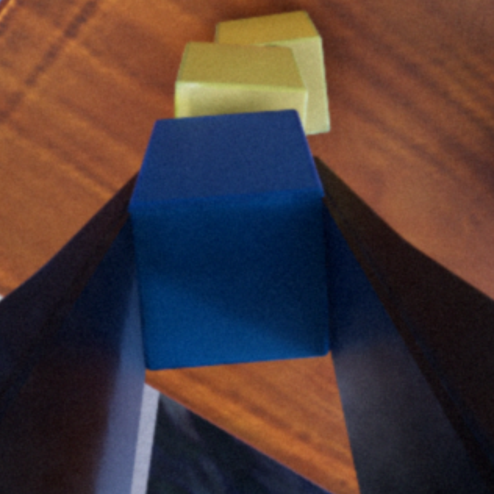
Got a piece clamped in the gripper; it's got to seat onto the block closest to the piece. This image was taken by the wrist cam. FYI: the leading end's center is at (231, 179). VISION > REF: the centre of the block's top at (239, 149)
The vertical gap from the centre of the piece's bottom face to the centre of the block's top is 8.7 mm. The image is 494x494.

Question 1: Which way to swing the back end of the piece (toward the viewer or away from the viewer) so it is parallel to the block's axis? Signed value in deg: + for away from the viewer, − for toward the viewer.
1
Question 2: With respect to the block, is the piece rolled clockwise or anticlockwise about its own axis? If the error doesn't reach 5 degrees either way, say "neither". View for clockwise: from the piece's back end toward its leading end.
anticlockwise
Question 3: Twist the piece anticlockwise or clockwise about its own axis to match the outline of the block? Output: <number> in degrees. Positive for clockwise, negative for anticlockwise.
6
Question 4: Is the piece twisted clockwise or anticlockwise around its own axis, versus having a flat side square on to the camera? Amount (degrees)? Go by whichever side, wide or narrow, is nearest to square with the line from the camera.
3 degrees anticlockwise
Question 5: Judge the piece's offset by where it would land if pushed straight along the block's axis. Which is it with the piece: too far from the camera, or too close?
Too far from the camera, 1.8 mm.
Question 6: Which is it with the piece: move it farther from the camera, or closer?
Move it closer to the camera, 1.8 mm.
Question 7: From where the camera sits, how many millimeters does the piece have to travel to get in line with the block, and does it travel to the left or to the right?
1.8 mm, to the right
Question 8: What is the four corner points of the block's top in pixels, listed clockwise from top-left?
(174, 82), (309, 85), (299, 213), (172, 211)
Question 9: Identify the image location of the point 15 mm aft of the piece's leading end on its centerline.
(232, 226)
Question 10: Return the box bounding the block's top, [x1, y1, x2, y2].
[172, 82, 309, 213]
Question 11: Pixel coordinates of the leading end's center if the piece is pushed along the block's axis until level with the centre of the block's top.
(231, 157)
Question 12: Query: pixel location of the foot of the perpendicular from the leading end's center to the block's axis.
(240, 171)
